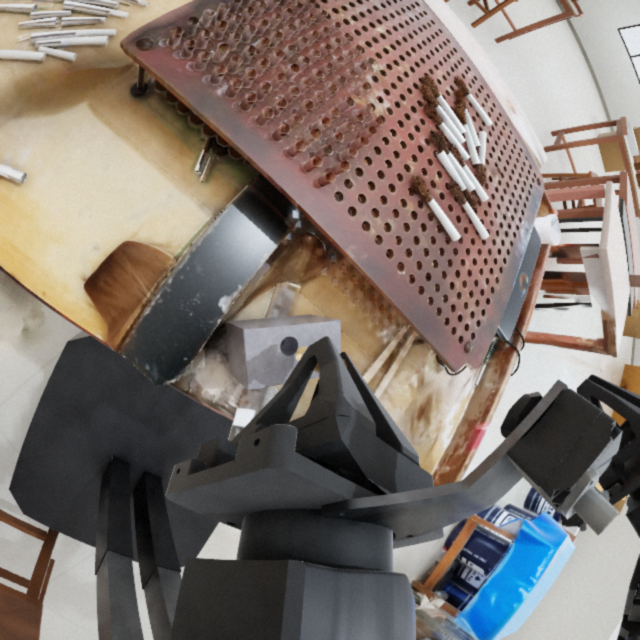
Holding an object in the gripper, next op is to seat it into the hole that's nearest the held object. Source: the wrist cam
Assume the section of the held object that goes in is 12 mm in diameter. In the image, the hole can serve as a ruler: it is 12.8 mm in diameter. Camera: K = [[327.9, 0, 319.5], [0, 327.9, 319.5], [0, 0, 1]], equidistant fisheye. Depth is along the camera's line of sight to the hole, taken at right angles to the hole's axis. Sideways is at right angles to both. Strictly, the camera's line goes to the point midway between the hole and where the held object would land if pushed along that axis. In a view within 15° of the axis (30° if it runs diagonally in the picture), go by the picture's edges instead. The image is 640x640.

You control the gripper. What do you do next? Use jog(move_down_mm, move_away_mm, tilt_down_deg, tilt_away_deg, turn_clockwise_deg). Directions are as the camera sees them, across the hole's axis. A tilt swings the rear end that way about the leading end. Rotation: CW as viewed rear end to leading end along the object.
jog(-1.6, -4.2, -1, -1, 0)
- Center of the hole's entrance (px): [289, 346]
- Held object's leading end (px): [303, 354]
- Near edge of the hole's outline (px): [281, 342]
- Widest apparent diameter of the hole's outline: 20 px
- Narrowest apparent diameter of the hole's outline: 18 px
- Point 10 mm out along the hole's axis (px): [296, 349]
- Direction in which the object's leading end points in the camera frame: [-0.50, -0.12, 0.86]
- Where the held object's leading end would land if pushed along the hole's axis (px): [293, 350]
